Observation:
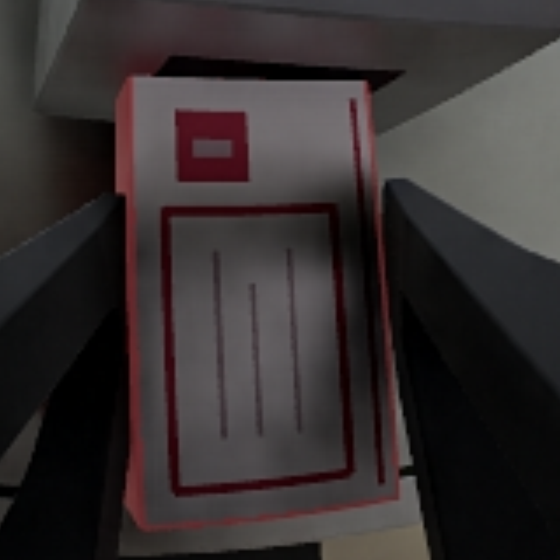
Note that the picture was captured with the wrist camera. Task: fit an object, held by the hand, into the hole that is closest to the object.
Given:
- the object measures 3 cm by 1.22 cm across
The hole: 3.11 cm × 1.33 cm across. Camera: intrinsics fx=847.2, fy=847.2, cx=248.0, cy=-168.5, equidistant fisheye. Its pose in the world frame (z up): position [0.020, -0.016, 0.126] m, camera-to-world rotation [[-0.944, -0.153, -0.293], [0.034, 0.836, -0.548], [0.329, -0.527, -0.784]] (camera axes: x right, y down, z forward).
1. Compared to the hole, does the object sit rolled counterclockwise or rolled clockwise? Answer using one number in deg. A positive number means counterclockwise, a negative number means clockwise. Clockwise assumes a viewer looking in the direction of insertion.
4
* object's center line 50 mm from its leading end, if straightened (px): (251, 489)
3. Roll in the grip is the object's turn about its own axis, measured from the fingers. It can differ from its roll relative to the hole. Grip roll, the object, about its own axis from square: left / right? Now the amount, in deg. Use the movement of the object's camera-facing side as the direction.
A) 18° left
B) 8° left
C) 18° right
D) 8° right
C
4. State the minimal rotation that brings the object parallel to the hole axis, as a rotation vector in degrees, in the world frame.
[2, 0, -2]
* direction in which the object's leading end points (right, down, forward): [-0.05, -0.86, 0.51]
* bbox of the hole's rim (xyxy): [146, 54, 409, 98]
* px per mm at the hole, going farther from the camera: 2.2
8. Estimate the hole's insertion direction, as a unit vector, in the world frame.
[-0.01, -1.00, 0.00]
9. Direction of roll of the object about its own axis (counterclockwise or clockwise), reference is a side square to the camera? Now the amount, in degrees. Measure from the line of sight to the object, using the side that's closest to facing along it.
clockwise, 15°
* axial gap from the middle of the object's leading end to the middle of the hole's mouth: 2 mm
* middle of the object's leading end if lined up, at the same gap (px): (277, 91)
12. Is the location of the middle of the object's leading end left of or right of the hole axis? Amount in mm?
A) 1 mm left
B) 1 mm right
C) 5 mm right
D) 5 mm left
D
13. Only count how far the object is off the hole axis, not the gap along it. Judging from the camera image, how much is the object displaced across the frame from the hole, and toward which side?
5 mm toward the left
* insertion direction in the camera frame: [-0.03, -0.84, 0.55]
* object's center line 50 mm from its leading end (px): (259, 485)
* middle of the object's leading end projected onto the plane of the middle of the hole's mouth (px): (239, 79)
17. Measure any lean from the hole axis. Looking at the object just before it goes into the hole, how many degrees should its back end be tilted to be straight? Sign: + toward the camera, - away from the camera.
+2°
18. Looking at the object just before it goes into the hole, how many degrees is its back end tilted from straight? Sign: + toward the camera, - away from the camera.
-2°
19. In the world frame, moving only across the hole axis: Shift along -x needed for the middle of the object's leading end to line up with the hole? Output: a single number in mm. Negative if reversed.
5
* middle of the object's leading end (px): (239, 90)
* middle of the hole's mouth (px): (277, 79)
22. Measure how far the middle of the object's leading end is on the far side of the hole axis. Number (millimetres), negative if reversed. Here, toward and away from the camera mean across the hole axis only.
-1
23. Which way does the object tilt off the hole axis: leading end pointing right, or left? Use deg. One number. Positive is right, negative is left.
-1
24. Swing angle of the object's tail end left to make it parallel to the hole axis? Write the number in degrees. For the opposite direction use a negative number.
1
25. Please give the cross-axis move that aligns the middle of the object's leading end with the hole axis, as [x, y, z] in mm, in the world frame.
[-4.8, 0.0, 0.8]
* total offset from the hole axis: 5 mm
